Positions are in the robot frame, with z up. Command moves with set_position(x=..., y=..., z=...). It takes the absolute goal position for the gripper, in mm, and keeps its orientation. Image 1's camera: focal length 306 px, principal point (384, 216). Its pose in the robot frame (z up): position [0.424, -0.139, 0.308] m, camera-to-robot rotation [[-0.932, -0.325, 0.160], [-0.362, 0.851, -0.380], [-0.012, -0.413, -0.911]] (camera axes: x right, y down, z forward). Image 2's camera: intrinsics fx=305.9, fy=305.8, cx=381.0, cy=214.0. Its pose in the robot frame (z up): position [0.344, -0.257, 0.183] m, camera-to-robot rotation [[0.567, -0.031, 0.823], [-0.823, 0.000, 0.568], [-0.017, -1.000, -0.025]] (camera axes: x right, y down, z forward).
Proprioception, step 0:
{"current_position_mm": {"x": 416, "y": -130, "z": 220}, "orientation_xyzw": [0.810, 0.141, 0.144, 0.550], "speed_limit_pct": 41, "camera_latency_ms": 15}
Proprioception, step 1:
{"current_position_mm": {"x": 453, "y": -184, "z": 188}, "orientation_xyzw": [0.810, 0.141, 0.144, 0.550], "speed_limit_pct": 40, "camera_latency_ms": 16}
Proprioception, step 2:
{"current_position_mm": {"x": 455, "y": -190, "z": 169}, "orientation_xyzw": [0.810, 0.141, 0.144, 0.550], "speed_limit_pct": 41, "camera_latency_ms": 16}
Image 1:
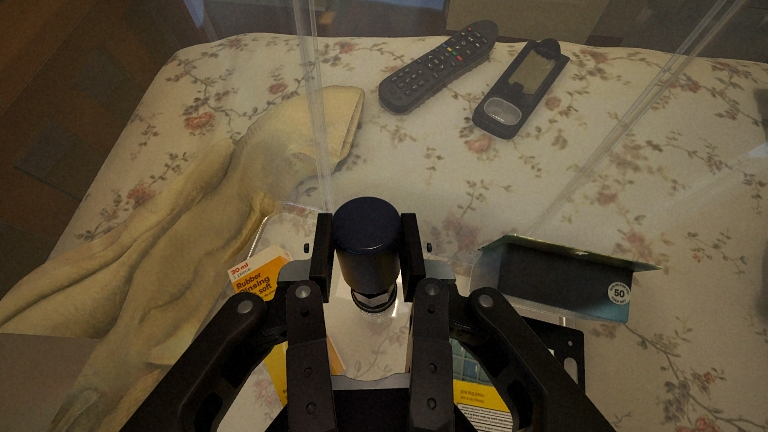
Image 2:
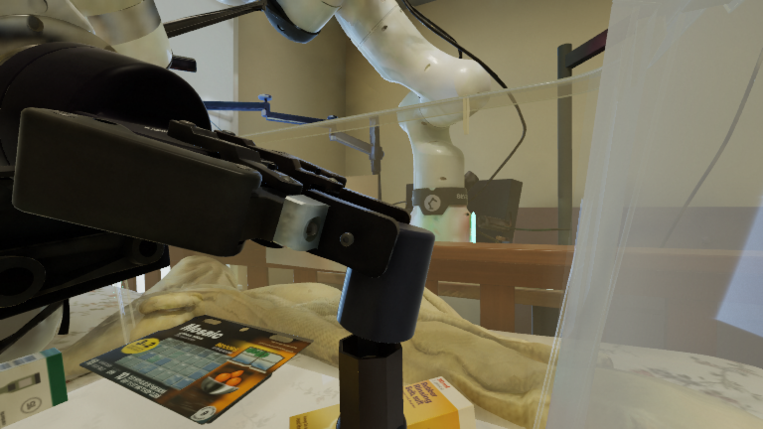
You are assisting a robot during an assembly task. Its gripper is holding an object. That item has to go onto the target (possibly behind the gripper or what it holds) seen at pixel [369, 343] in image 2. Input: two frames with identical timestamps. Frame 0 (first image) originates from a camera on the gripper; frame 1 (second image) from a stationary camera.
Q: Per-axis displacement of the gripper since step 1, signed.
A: {"x": 2, "y": -6, "z": -19}
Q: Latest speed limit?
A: 41%
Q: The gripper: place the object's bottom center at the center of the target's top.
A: set_position(x=454, y=-187, z=159)
